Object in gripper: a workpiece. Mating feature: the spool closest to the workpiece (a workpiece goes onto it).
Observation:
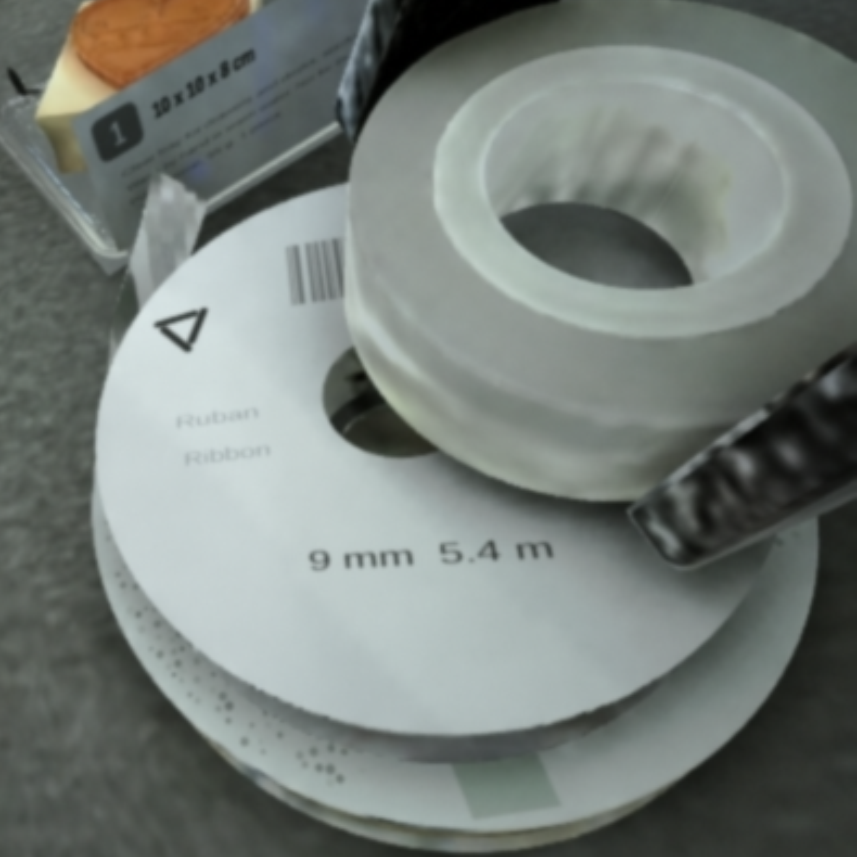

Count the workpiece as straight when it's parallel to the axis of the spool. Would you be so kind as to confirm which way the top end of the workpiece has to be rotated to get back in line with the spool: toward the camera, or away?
Away

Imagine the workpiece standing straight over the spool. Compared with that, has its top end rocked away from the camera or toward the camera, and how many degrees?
Toward the camera, 7 degrees.

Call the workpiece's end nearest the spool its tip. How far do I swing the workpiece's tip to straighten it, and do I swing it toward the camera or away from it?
7°, toward the camera

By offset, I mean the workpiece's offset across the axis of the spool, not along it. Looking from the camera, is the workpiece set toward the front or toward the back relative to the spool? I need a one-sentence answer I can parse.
It is set toward the back.

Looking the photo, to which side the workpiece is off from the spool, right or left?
Right

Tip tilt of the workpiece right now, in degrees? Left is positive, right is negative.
+6°

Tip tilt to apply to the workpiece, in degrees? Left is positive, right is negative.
-6°
